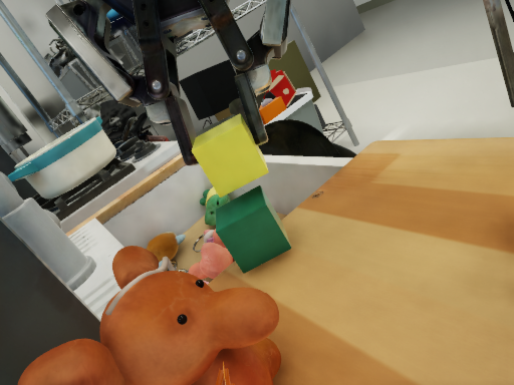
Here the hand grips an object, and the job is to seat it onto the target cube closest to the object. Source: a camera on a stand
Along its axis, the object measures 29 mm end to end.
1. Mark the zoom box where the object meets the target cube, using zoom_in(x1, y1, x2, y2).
zoom_in(170, 90, 330, 250)
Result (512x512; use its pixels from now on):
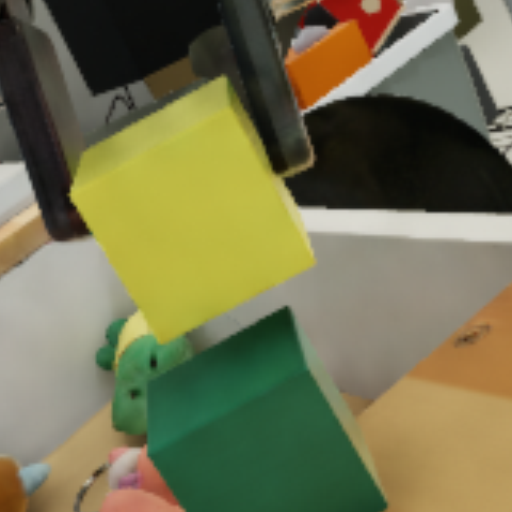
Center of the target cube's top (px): (220,374)
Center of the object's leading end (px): (235,278)
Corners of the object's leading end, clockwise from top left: (162,290), (302,216), (317,265), (160,347)
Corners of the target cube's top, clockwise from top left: (144,381), (288,302), (308,366), (144,455)
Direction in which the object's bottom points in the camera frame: [0.46, 0.82, 0.34]
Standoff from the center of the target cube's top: 8.3 mm
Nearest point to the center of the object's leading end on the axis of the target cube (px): (195,334)
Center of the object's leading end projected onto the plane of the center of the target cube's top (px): (258,317)
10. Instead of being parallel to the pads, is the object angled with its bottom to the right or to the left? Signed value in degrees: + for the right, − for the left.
9.0
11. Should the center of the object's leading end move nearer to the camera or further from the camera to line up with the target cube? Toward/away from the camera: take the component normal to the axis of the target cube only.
Nearer
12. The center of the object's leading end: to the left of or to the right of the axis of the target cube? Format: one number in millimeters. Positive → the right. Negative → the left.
10.5
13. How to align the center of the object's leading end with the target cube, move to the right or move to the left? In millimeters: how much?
Left, 10.5 mm
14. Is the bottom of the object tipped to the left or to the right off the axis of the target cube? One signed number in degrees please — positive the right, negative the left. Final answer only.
-1.0
